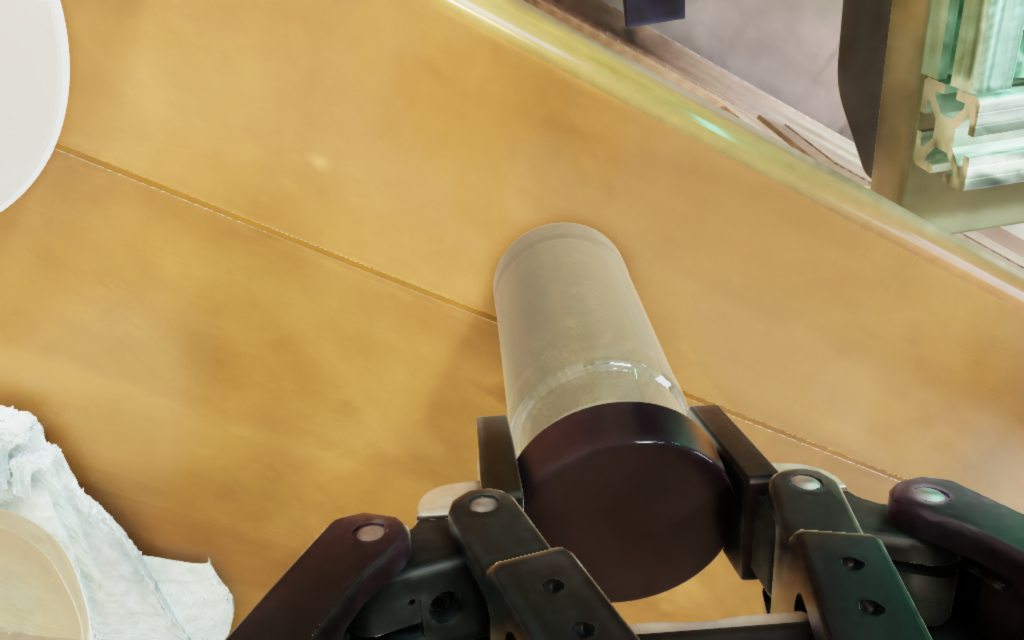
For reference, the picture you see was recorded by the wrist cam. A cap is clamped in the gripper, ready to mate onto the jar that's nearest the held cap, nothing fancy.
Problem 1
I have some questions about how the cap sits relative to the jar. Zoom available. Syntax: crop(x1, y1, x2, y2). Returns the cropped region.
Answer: crop(400, 230, 780, 610)
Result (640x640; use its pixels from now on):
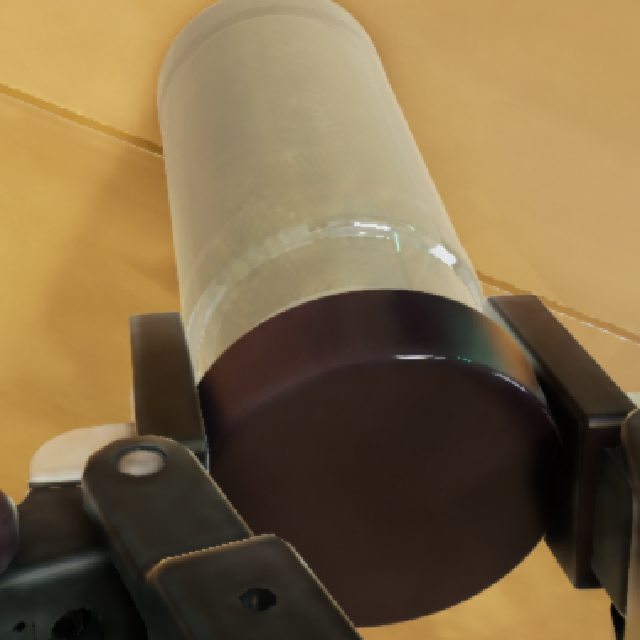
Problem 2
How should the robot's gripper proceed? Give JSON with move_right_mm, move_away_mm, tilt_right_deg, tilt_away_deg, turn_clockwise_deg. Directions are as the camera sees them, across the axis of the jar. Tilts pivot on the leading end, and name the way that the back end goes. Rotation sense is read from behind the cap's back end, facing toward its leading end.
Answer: {"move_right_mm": 0.2, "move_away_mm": 2.7, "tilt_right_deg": 0, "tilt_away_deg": 0, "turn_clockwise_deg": 0}
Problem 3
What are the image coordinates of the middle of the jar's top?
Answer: (353, 404)
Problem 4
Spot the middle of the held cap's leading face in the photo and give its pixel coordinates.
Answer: (359, 430)
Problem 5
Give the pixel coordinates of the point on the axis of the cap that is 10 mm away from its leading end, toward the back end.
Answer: (376, 491)
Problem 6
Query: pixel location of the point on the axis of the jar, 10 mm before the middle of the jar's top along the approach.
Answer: (369, 461)
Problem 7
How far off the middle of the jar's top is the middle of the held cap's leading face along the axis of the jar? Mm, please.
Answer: 7.3 mm
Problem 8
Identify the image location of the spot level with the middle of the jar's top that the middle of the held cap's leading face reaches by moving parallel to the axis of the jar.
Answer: (348, 390)
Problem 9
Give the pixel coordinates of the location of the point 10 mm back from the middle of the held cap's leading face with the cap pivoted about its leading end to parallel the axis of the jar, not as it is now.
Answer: (376, 491)
